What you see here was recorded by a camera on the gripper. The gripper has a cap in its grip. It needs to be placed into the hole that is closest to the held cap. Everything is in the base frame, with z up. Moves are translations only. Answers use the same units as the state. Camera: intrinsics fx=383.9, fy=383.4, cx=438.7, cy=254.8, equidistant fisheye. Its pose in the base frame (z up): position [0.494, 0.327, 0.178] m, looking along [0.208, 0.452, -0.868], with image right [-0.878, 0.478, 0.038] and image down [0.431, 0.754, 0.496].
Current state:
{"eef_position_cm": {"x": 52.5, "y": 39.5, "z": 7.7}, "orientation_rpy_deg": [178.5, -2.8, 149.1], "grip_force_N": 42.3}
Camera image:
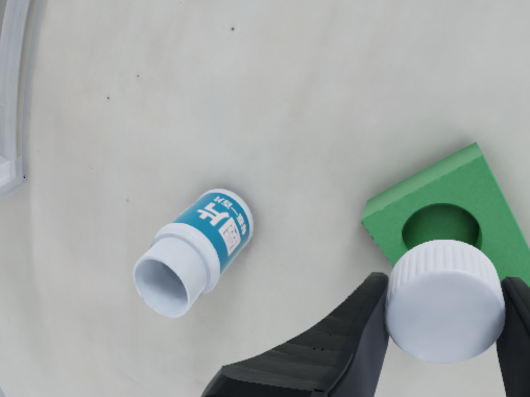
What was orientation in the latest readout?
[178.5, -2.8, 149.1]
